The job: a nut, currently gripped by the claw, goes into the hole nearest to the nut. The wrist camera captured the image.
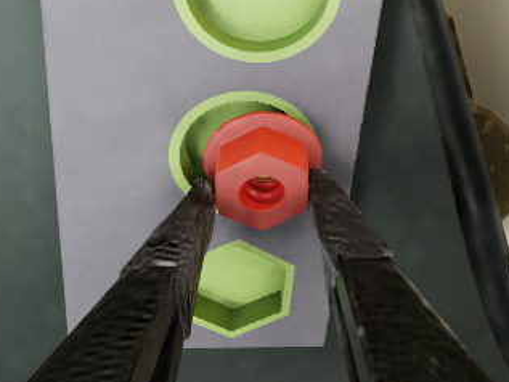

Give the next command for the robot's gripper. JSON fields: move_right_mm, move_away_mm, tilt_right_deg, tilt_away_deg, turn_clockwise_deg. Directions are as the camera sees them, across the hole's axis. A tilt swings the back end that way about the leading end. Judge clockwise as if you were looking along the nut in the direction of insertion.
{"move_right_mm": -5.6, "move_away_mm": 1.7, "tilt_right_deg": 0, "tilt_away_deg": -5, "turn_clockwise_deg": 0}
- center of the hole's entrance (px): [245, 157]
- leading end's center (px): [264, 157]
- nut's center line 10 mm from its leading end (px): [262, 185]
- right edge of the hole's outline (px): [308, 159]
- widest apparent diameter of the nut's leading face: 118 px
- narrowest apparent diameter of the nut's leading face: 92 px
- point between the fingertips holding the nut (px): [263, 179]
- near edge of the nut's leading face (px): [268, 109]
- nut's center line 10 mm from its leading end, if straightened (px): [263, 182]
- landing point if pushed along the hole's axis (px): [264, 152]
